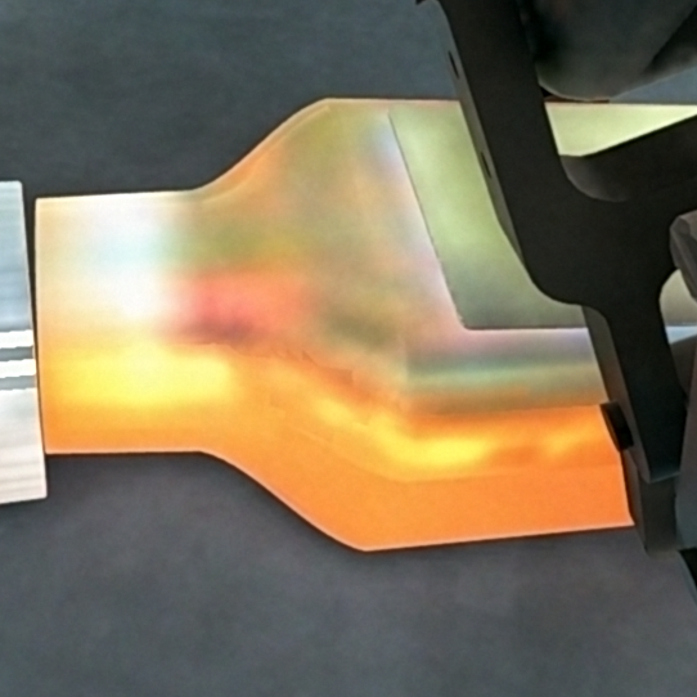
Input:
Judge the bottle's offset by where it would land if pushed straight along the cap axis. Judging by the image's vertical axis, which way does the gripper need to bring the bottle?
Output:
Down

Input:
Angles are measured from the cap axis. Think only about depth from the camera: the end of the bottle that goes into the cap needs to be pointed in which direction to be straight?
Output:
Toward the camera

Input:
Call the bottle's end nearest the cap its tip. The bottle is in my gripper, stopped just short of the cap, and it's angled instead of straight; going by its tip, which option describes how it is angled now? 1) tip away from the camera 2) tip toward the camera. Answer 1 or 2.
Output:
1

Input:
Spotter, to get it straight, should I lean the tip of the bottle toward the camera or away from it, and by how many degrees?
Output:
Toward the camera, 2°

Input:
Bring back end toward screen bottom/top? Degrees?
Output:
Toward screen top, 3°
